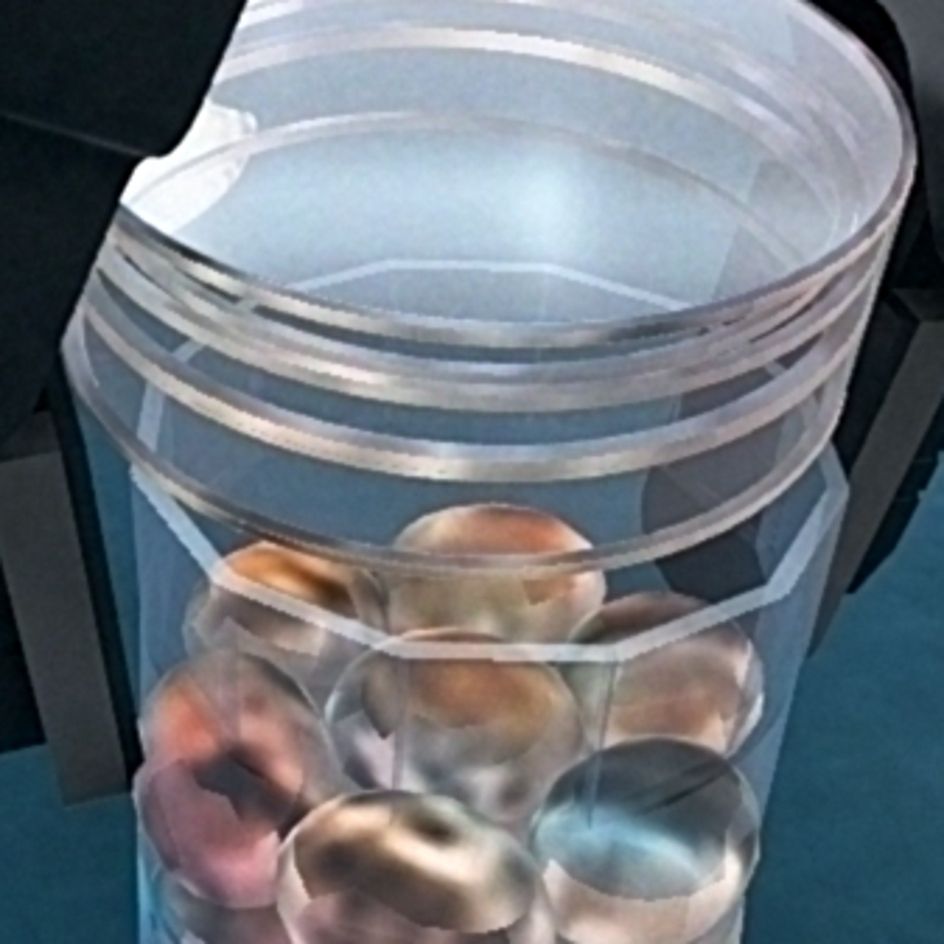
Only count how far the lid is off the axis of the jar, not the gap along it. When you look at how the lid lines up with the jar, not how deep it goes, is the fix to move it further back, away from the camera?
No
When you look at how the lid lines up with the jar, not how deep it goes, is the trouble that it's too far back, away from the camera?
Yes
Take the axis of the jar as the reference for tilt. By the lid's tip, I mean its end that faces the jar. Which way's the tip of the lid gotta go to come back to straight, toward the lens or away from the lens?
Toward
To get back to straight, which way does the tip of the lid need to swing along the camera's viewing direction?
Toward the camera
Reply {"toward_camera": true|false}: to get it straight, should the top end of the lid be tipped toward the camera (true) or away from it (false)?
{"toward_camera": false}
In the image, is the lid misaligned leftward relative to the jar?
Yes
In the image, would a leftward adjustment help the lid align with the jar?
No
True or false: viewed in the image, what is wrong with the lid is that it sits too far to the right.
False
